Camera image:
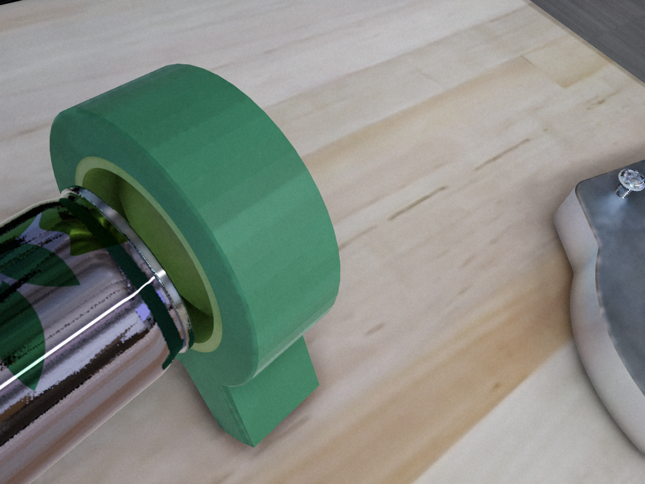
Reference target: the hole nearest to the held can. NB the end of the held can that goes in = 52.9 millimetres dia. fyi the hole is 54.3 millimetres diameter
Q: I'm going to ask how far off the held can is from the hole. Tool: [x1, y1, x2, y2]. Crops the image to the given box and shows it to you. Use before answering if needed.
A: [0, 0, 350, 350]
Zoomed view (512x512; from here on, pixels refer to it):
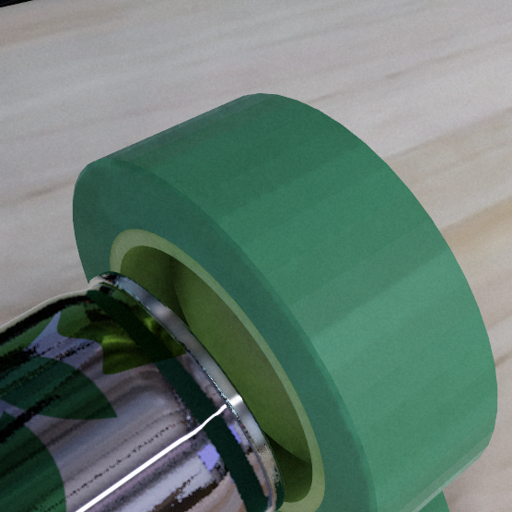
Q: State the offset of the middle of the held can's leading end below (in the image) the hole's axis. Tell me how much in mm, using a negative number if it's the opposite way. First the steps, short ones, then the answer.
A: Leading end at (190,394), hole at (212,380)
Gap along the axis ≈ 4.8 mm
Pushed straight in, it lands at (212,380)
Its miss has a component of 0.3 px toward the bottom of the picture
Scale that way ≈ 5.55 px/mm
Offset = 0.3 / 5.55 = 0.1 mm
=> 0.1
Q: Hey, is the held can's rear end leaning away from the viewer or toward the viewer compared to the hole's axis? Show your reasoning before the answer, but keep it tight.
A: Leading end at (190,394)
20 mm back along its center line: (92,463)
If it were straight, that would be at (90,459)
The difference has a component of 1.3 px away from the viewer
At about 1.21 px/mm, that's 1.3 / 1.21 = 1.1 mm
Its rear end leans asin(1.1 / 20) = 3° that way, so its leading end points toward the viewer
=> Away
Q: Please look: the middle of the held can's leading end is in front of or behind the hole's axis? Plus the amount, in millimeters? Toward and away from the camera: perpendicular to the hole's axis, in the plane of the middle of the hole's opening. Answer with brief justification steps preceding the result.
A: Leading end at (190,394), hole at (212,380)
Gap along the axis ≈ 4.8 mm
Pushed straight in, it lands at (212,380)
Its miss has a component of 0.3 px toward the viewer
Scale that way ≈ 1.85 px/mm
Offset = 0.3 / 1.85 = 0.2 mm
=> 0.2 mm in front
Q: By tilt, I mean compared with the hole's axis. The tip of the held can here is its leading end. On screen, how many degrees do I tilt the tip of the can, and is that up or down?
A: 2°, down
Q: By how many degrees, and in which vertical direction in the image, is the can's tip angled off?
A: 2° up
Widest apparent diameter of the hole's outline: 304 px
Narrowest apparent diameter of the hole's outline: 102 px
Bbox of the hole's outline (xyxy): [120, 245, 312, 502]
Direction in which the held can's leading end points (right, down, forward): [0.67, -0.55, 0.50]
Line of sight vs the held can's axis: 76°
